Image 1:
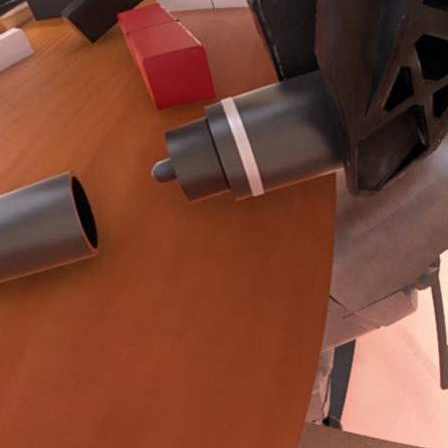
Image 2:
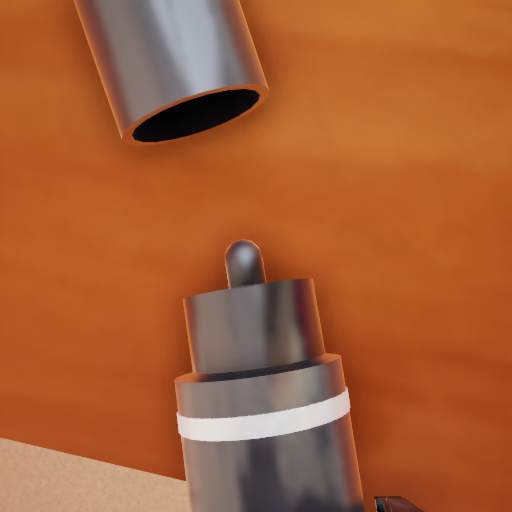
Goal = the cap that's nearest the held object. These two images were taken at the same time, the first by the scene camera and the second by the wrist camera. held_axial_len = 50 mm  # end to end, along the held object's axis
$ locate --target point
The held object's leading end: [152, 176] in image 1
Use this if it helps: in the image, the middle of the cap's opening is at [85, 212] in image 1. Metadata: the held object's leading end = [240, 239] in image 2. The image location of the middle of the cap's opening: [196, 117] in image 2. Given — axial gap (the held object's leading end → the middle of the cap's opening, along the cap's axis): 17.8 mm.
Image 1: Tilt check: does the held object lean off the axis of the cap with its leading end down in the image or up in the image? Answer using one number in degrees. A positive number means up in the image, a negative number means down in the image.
-1
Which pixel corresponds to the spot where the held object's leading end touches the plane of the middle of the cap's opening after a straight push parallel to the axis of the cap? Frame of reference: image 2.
[196, 109]
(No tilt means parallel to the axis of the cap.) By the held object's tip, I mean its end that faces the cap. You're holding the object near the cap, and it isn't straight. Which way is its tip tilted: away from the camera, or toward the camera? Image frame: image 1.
away
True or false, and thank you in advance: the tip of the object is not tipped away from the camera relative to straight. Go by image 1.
False
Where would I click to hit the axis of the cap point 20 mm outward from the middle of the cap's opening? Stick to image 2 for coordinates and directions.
[244, 255]
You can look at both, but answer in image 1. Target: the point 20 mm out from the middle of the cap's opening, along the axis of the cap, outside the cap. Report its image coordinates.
[166, 187]
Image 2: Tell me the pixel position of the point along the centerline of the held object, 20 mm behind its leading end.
[262, 395]
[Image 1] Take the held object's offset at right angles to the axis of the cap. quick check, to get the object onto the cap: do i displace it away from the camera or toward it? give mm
away from the camera, 2.0 mm
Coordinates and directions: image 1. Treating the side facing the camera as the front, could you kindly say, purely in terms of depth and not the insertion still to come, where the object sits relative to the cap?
In front of it
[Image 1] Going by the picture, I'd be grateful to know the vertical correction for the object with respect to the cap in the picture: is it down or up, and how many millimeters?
Down, 3.3 mm
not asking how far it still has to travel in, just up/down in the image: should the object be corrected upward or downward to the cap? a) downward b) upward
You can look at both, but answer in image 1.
a
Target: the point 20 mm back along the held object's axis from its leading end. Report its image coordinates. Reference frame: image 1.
[237, 148]
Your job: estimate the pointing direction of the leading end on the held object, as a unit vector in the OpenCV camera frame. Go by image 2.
[-0.14, -0.98, 0.12]
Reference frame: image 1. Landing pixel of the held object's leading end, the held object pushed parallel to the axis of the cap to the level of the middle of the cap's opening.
[79, 199]
